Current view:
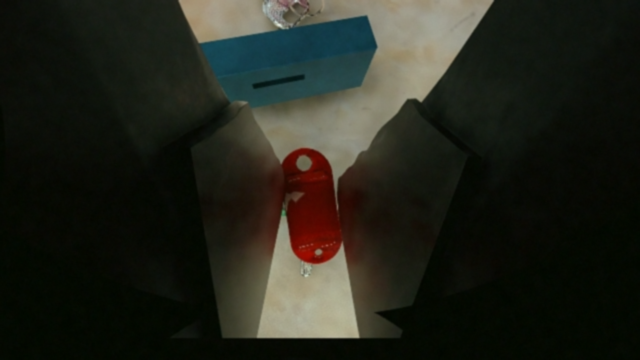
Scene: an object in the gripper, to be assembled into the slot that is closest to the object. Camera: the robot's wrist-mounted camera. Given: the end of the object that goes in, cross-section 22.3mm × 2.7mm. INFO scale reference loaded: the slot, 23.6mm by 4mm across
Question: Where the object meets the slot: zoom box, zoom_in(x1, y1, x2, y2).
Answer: zoom_in(180, 0, 490, 310)
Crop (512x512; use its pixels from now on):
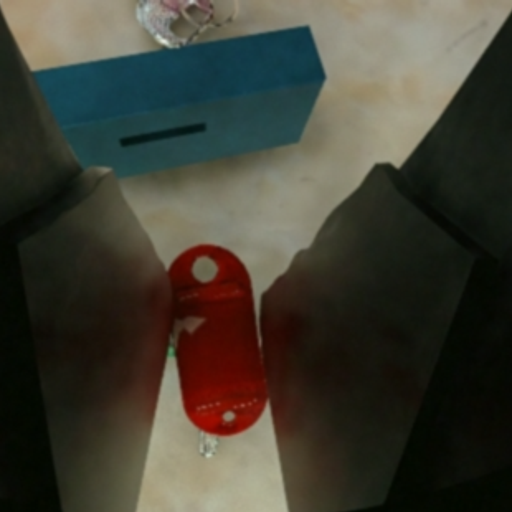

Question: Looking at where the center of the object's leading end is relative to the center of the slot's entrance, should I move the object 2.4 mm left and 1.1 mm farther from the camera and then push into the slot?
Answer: No. Swing the object's tail end 5 degrees right and 11 degrees closer to the camera, pivoting on its leading end. Then make that move, and guide it straight in.
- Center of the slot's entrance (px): x=163, y=134
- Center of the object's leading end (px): x=200, y=244
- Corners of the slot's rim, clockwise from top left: x=118, y=138, x=206, y=122, x=206, y=130, x=121, y=147
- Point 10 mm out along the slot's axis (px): x=171, y=168
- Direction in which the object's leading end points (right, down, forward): [-0.16, -0.99, -0.02]
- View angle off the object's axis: 83 degrees
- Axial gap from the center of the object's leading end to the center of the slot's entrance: 32.8 mm
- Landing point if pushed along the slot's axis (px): x=171, y=130
